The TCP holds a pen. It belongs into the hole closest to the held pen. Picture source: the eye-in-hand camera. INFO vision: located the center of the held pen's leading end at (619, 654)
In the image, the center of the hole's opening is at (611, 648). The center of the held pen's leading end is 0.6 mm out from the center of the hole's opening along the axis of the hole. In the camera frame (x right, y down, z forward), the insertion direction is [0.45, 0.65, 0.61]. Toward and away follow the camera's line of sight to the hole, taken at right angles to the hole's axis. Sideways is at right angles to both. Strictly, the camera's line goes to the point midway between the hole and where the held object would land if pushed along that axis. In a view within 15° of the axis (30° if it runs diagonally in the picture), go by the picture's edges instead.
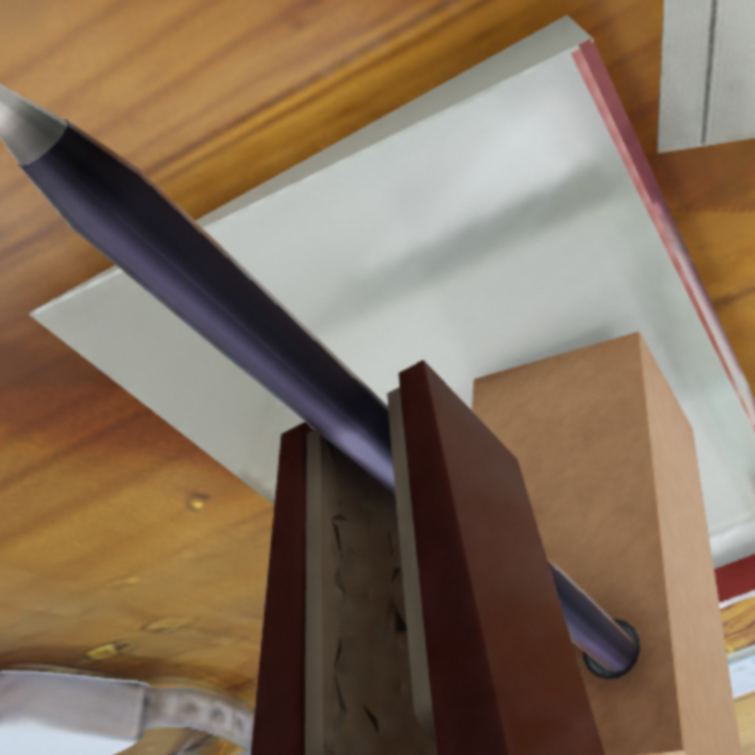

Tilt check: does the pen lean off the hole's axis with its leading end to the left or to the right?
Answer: Right
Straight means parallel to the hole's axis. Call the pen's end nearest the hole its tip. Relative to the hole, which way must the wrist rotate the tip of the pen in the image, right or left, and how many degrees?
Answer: Left, 4 degrees
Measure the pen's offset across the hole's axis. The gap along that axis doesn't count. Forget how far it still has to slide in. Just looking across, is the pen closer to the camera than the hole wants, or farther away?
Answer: closer
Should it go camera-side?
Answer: No.
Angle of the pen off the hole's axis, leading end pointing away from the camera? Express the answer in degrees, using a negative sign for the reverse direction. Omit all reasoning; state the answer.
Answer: 0
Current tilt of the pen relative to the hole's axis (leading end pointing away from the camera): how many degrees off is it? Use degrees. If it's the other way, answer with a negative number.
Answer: 0
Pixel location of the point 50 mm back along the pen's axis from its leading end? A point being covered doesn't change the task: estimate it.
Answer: (470, 521)
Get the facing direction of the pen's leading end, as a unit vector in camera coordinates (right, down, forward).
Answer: [0.50, 0.61, 0.62]
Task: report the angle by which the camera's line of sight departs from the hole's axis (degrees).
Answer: 31°
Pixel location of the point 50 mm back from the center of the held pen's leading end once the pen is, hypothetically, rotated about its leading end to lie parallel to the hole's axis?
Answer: (488, 503)
